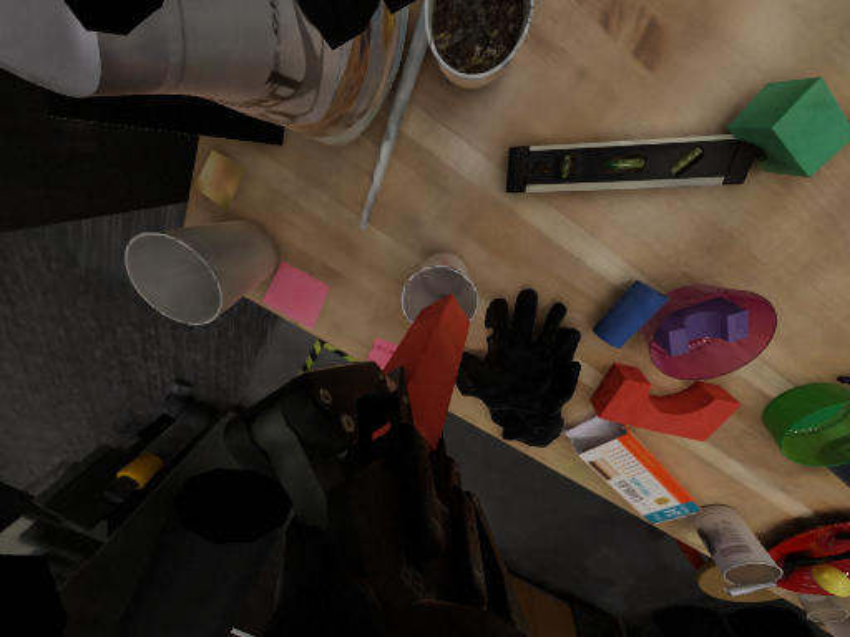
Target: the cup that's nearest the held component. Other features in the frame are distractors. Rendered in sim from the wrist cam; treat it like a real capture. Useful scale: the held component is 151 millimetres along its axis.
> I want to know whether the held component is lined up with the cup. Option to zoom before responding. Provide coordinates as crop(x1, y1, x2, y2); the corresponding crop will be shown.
crop(360, 230, 540, 410)
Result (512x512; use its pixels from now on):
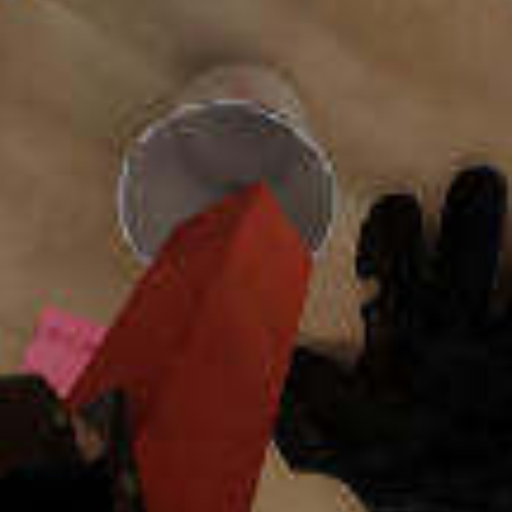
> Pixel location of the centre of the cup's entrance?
[225, 207]
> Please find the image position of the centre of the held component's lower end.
[244, 243]
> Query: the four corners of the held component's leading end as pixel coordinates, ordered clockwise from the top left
[173, 224], [262, 177], [317, 262], [227, 303]
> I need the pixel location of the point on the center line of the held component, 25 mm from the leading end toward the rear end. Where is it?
[229, 277]
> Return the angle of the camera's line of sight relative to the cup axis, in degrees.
25.7
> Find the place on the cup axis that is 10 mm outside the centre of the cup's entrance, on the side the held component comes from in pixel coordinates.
[223, 220]
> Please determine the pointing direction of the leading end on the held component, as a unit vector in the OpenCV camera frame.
[0.25, -0.44, 0.86]
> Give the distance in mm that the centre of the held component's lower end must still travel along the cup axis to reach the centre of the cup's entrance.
Can't tell exactly at this size: about 1 to 32 mm. A closer look would settle it.
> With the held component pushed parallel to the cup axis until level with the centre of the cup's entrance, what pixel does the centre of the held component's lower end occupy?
[247, 223]
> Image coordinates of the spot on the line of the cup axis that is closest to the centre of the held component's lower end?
[221, 227]
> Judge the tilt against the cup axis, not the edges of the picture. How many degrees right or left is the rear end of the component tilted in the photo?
7.8° left.
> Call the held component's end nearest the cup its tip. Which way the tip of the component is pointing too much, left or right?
It points too much to the right.
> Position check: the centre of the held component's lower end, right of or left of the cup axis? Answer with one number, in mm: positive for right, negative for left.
+9
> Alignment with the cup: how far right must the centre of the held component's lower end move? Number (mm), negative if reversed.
-9
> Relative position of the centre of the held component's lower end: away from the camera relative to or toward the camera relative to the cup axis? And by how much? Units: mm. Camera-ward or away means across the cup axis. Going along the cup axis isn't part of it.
5 mm away
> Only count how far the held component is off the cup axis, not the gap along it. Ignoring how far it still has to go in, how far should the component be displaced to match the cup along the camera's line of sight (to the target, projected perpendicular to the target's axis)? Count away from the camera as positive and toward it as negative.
-5 mm
